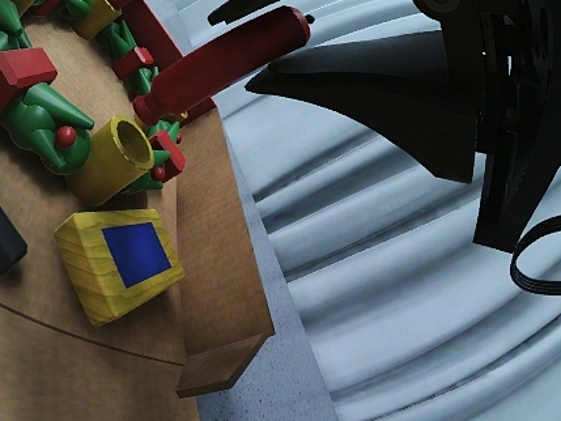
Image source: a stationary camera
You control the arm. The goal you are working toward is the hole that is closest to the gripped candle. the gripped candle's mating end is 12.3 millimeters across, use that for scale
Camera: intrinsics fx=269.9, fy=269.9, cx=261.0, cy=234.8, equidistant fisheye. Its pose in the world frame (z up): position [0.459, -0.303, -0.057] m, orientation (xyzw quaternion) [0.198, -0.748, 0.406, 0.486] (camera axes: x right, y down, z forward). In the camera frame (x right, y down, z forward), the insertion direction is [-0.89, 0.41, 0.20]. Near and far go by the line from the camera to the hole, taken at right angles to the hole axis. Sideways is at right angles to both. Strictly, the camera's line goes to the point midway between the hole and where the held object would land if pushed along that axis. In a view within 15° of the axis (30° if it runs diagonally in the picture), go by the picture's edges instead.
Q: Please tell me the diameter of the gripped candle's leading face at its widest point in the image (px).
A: 34 px
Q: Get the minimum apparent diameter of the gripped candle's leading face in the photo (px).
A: 11 px
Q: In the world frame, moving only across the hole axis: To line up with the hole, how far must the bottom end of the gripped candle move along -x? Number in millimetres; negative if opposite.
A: 6.3
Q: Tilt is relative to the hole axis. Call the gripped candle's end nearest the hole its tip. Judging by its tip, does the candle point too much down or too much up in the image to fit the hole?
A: down
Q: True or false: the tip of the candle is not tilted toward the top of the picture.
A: True
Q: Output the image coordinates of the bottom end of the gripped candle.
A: [142, 114]
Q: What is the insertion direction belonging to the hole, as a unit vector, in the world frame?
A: [0.00, 0.00, -1.00]
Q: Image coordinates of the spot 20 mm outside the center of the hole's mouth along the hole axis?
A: [179, 110]
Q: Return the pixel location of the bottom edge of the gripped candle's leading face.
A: [152, 128]
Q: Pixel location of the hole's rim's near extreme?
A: [125, 149]
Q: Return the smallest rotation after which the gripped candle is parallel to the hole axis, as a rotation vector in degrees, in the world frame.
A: [-3, -2, 0]
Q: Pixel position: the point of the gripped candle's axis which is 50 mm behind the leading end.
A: [271, 35]
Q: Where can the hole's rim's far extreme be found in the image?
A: [142, 134]
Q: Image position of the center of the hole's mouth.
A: [134, 141]
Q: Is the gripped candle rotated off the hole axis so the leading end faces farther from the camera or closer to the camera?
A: Closer
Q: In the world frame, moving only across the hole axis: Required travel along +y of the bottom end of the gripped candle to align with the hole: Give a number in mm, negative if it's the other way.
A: -1.3
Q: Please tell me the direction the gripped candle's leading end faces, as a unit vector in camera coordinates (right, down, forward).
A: [-0.87, 0.47, 0.17]
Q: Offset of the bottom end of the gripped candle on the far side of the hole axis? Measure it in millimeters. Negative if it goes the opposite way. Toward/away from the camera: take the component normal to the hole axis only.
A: -1.4
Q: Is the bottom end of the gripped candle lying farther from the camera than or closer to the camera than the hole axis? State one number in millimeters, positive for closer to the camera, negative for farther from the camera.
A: 1.4
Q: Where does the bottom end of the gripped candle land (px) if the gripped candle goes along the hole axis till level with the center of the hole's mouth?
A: [123, 128]
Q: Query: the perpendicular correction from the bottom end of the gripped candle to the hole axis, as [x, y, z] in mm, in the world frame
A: [-6.3, -1.3, 0.0]
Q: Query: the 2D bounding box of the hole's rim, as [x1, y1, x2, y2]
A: [116, 120, 150, 163]
